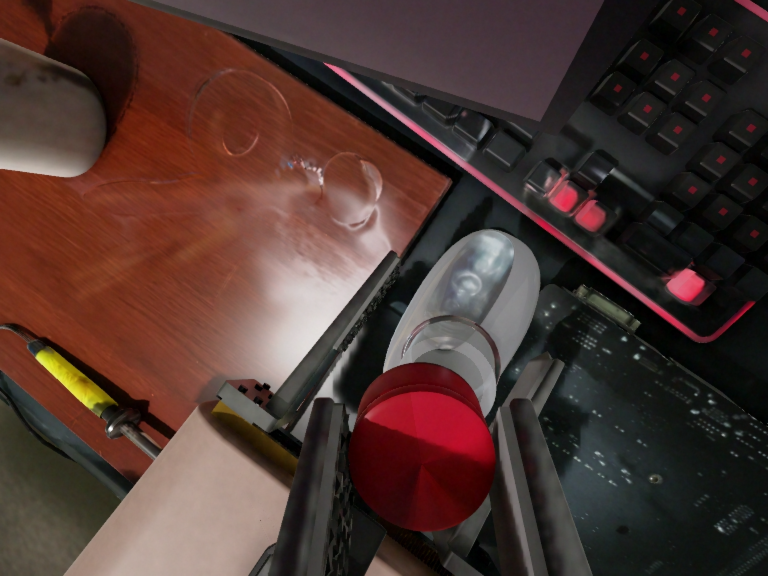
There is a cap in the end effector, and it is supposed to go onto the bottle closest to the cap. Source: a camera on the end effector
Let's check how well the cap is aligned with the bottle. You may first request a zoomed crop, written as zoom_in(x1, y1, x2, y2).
zoom_in(260, 290, 490, 520)
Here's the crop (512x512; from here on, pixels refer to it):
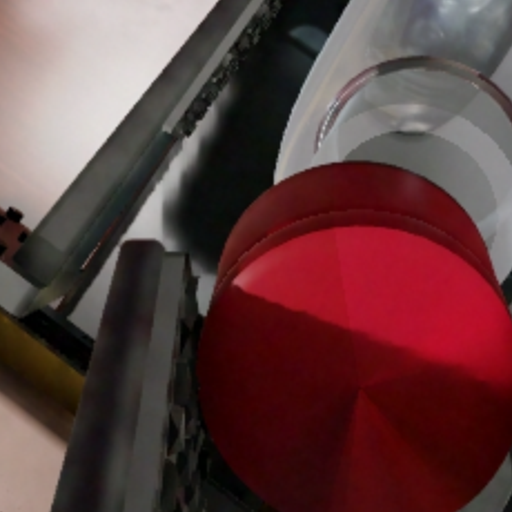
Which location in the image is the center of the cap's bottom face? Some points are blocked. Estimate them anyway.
[356, 296]
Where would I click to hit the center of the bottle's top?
[410, 212]
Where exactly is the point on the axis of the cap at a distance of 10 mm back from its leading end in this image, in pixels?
[358, 343]
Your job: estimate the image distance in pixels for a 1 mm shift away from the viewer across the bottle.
8.4
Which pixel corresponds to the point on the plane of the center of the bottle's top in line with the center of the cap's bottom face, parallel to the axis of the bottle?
[363, 272]
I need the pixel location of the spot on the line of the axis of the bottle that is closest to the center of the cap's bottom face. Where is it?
[406, 232]
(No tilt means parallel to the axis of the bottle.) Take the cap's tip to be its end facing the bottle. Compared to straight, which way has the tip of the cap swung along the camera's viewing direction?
Away from the camera
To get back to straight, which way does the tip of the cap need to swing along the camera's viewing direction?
Toward the camera
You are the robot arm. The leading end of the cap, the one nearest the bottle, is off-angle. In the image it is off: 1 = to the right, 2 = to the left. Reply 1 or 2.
2
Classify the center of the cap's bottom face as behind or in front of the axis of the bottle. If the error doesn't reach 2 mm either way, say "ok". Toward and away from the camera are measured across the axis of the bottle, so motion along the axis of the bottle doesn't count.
behind
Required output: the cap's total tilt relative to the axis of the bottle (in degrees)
9.6
